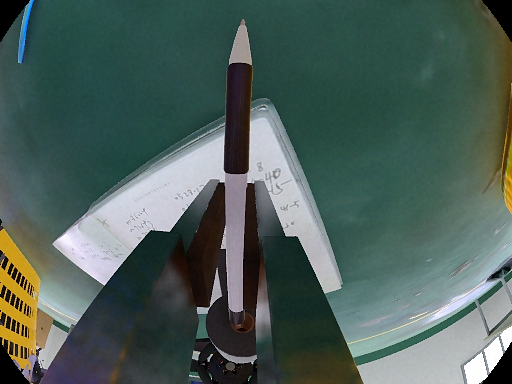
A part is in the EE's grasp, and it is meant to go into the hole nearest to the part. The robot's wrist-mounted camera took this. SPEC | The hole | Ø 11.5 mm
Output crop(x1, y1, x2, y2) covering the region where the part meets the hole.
crop(180, 250, 280, 350)
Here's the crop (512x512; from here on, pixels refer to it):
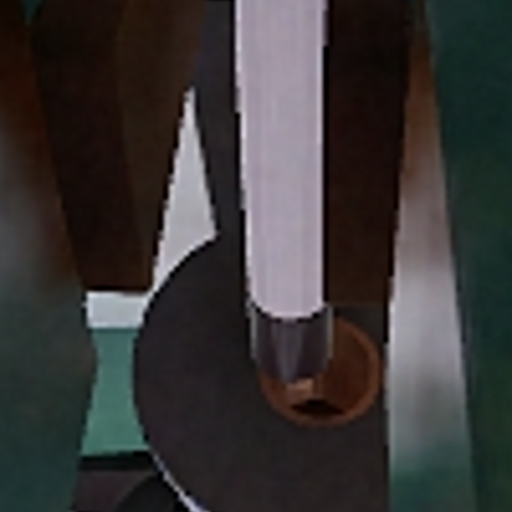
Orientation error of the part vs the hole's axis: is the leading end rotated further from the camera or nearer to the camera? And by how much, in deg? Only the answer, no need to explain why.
nearer, 21°
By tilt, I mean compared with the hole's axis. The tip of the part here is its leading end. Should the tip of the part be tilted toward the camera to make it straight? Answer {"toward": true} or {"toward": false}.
{"toward": false}
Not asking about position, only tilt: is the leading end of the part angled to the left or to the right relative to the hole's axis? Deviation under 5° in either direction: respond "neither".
neither
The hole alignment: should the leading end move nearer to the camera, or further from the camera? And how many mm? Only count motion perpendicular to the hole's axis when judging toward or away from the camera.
further, 0.6 mm
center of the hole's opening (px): (320,370)
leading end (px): (292,358)
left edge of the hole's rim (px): (268,368)
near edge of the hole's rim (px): (319,418)
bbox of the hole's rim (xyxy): [268, 324, 371, 417]
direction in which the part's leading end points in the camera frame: [-0.04, 0.96, 0.29]
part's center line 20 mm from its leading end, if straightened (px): (291,301)
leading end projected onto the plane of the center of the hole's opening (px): (292,374)
